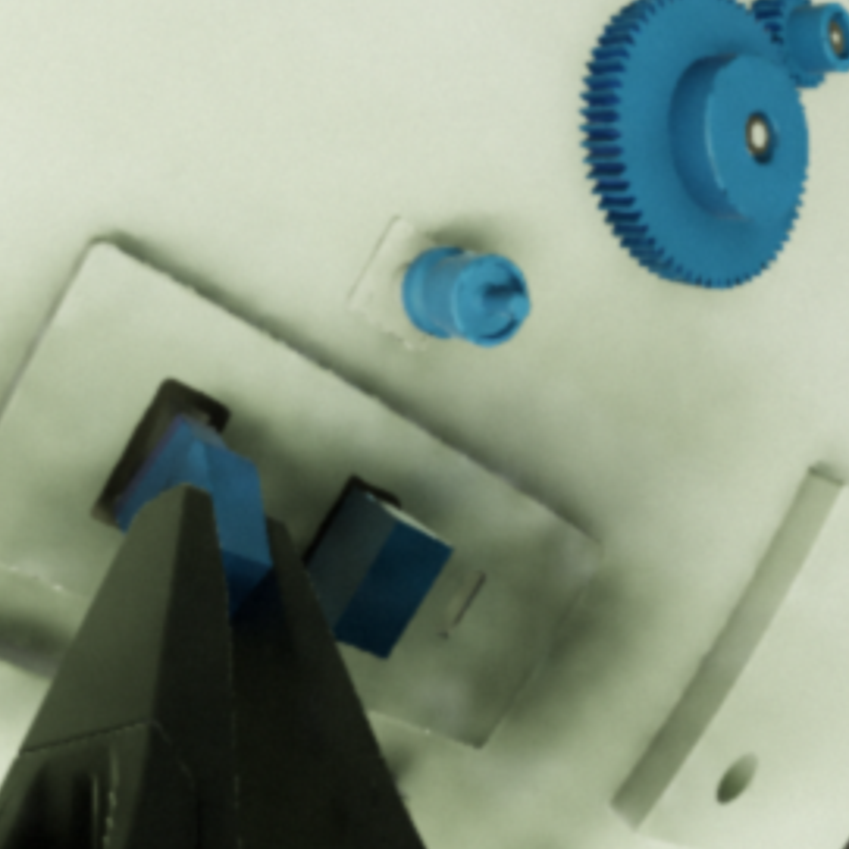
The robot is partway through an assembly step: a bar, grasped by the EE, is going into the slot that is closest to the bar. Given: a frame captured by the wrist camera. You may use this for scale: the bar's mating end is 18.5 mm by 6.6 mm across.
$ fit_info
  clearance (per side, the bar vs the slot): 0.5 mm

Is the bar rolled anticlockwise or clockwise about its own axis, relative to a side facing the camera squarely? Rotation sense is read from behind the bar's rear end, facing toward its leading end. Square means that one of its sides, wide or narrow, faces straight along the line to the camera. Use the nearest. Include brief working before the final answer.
Across its leading end, its midline runs from (129, 516) to (197, 419)
Square to the camera, that would run from (107, 498) to (218, 440)
So it's rolled about 34° anticlockwise
=> anticlockwise
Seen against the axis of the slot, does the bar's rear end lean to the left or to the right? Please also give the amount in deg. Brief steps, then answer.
Leading end at (162, 469)
10 mm back along its center line: (183, 509)
If it were straight, that would be at (177, 489)
The difference has a component of 6.4 px to the right
At about 7.1 px/mm, that's 6.4 / 7.1 = 0.9 mm
Its rear end leans asin(0.9 / 10) = 5° that way, so its leading end points to the left
=> right, 5 degrees
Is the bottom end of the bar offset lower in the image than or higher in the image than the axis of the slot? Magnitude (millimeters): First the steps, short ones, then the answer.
Leading end at (162, 469), slot at (161, 462)
Gap along the axis ≈ 3.8 mm
Pushed straight in, it lands at (157, 462)
Its miss has a component of 0.4 px toward the top of the picture
Scale that way ≈ 6.33 px/mm
Offset = 0.4 / 6.33 = 0.1 mm
=> higher, 0.1 mm
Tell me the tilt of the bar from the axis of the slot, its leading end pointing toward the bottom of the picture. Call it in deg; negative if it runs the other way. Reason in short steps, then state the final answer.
Leading end at (162, 469)
10 mm back along its center line: (183, 509)
If it were straight, that would be at (177, 489)
The difference has a component of 22.2 px toward the bottom of the picture
At about 6.88 px/mm, that's 22.2 / 6.88 = 3.2 mm
Its rear end leans asin(3.2 / 10) = 19° that way, so its leading end points toward the top of the picture
=> -19
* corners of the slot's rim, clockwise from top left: (171, 395), (213, 417), (152, 526), (110, 507)
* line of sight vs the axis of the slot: 20 degrees
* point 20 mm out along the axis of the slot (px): (193, 504)
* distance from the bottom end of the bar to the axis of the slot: 0.6 mm
